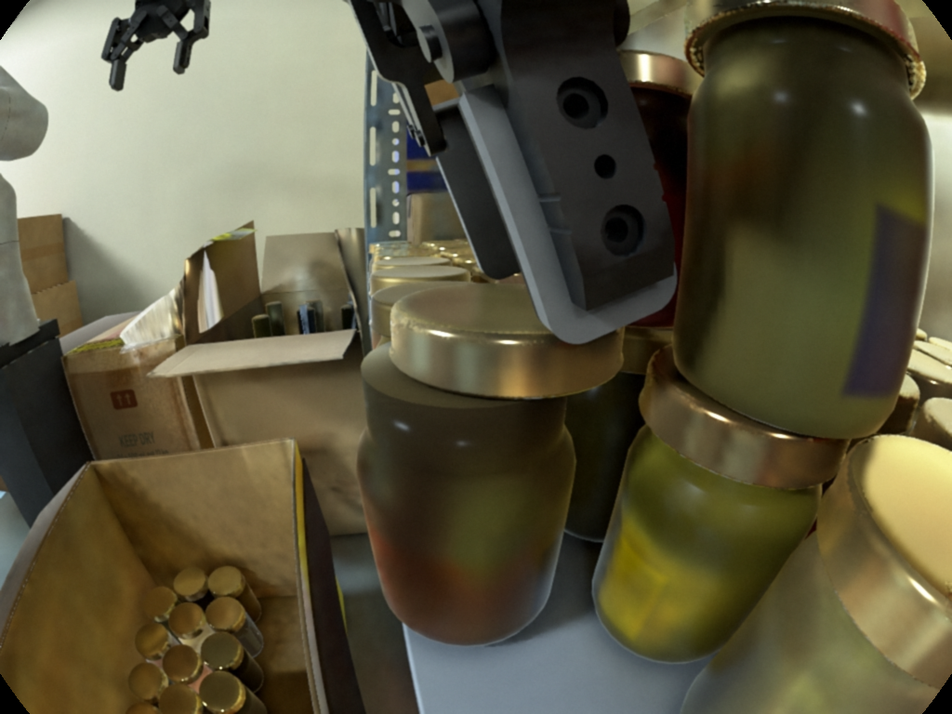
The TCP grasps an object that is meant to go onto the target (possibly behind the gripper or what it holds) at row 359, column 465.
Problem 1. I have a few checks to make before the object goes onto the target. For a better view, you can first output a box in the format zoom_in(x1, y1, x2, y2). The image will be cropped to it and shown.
zoom_in(300, 210, 730, 640)
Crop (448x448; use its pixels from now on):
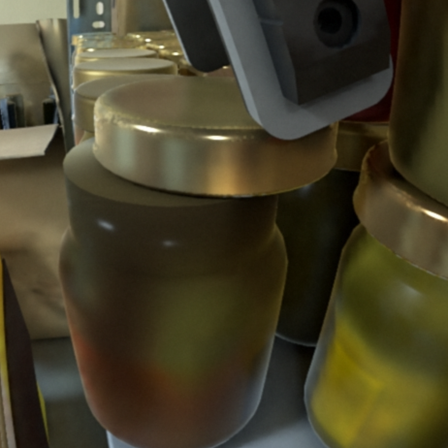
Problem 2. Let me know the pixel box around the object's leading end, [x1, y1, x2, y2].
[93, 113, 336, 198]
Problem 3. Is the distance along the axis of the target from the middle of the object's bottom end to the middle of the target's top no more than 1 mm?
Yes
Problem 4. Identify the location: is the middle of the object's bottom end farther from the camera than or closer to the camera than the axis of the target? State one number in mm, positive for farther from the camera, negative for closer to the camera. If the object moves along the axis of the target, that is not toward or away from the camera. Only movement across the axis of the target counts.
6
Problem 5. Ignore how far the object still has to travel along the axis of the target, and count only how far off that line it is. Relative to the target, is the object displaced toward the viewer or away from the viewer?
Away from the viewer
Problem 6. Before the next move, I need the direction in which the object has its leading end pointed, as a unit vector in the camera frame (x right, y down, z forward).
[-0.01, 0.94, 0.35]
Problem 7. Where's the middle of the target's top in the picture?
(172, 155)
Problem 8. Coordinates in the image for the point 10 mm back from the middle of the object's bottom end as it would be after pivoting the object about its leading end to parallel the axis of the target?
(216, 98)
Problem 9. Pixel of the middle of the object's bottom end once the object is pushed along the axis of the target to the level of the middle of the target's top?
(215, 146)
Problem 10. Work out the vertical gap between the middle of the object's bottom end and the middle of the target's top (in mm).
0 mm
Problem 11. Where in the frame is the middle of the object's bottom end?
(215, 144)
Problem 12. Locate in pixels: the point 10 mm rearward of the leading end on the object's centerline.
(216, 98)
